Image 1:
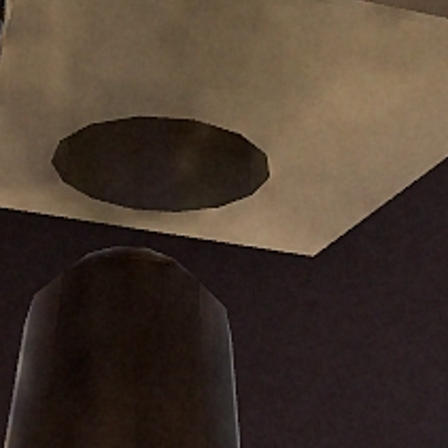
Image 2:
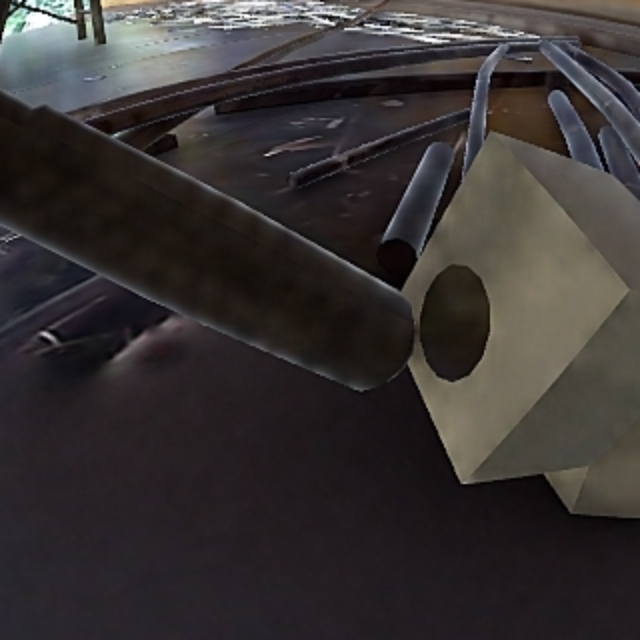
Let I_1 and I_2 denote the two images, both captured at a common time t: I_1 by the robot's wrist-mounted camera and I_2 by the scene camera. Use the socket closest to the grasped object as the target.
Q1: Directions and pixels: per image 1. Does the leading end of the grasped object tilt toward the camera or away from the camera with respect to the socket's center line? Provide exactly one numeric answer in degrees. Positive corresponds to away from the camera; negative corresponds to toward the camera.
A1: +21

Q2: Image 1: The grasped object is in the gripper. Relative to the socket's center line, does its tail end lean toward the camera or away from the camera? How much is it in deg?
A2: Toward, 21°

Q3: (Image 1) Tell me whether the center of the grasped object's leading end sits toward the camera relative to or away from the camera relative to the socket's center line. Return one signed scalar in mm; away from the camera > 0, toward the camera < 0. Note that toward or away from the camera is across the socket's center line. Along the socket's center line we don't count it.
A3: +11.0

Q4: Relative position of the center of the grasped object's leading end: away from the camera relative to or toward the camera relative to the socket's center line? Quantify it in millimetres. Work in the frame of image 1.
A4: Away, 11.0 mm

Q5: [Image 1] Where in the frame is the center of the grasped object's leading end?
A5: (129, 293)

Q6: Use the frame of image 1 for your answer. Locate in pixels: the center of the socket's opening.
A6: (160, 169)

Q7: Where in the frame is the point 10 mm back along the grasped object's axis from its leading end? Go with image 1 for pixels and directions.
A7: (126, 358)

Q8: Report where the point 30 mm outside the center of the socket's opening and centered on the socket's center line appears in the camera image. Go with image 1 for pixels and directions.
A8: (153, 403)

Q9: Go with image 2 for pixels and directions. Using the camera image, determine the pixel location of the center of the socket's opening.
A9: (452, 322)

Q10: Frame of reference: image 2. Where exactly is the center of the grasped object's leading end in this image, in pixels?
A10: (388, 346)

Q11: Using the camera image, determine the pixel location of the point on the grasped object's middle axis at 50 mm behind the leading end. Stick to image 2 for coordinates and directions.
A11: (235, 271)

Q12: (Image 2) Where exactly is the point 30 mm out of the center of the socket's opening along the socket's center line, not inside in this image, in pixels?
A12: (354, 314)

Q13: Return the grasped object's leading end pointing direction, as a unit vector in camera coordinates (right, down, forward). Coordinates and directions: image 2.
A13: [0.70, 0.36, 0.62]

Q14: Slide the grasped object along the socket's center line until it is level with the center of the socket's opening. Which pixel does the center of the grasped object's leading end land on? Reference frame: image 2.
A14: (432, 348)

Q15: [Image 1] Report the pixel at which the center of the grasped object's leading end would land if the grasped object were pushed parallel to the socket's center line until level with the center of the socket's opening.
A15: (134, 197)
